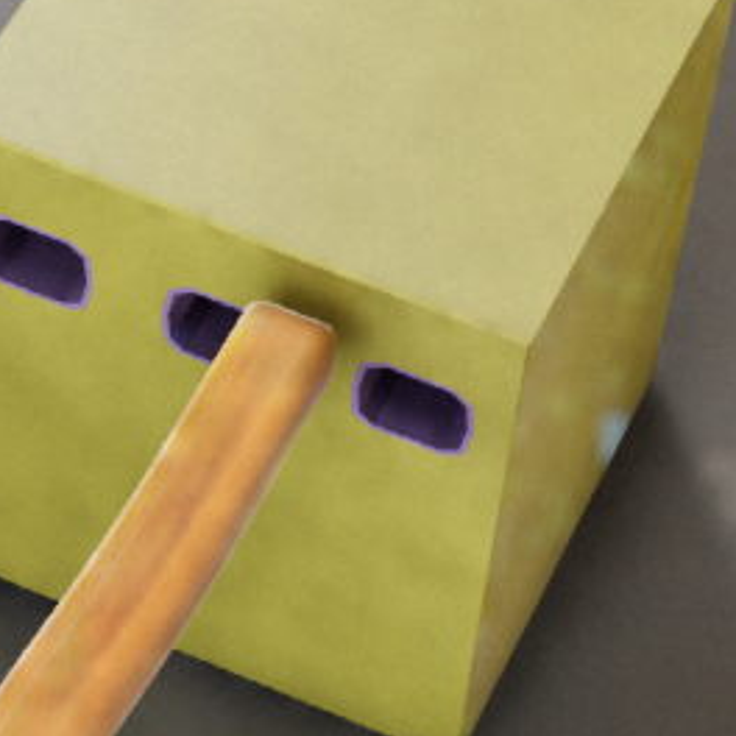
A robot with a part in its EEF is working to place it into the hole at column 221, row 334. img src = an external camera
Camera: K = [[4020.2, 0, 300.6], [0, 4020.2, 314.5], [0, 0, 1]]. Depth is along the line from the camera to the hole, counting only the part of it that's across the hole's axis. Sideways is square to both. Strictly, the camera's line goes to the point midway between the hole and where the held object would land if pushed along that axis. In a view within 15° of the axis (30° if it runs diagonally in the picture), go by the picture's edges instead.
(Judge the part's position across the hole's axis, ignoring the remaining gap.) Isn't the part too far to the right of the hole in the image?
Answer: Yes
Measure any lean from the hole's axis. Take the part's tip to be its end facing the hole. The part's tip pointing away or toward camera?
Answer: away
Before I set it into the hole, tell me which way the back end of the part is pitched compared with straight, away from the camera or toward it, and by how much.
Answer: Toward the camera by 5.9°
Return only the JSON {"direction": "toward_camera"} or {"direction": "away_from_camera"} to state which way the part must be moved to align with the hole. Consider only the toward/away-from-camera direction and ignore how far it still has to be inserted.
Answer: {"direction": "away_from_camera"}
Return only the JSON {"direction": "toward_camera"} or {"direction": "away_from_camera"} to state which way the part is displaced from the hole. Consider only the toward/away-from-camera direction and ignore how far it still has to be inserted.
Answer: {"direction": "toward_camera"}
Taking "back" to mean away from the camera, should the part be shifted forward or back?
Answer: back
